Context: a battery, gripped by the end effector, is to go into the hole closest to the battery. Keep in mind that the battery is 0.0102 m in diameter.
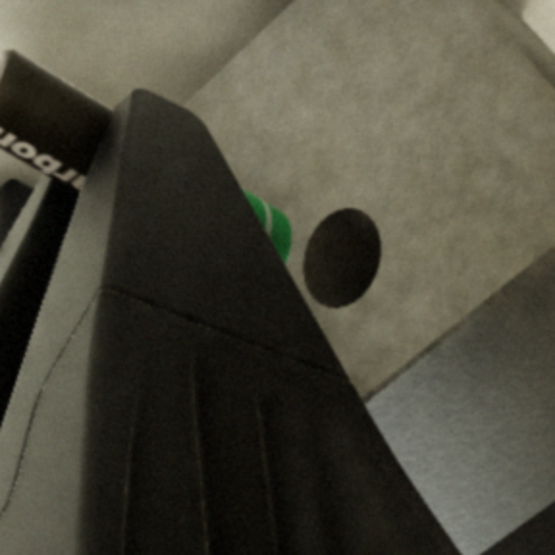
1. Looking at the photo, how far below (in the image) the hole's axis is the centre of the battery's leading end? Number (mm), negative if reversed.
4.4
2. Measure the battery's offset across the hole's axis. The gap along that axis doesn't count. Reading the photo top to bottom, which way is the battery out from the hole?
Toward the bottom
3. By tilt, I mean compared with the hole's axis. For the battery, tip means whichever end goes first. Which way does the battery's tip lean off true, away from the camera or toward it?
Toward
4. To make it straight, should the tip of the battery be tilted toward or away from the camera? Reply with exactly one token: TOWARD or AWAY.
AWAY
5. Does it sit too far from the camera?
No.
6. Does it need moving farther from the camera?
Yes.
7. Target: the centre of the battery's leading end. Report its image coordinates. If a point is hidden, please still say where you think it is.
(267,251)
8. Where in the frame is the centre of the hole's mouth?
(340,256)
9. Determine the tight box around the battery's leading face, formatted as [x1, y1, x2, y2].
[240, 212, 295, 293]
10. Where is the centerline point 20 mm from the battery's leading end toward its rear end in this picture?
(143,179)
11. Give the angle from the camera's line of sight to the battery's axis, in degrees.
55
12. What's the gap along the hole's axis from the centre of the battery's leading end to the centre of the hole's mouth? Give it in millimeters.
12.5 mm
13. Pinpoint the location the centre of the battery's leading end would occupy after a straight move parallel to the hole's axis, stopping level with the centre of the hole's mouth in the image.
(331,291)
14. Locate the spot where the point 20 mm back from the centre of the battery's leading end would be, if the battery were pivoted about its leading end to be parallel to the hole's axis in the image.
(153,182)
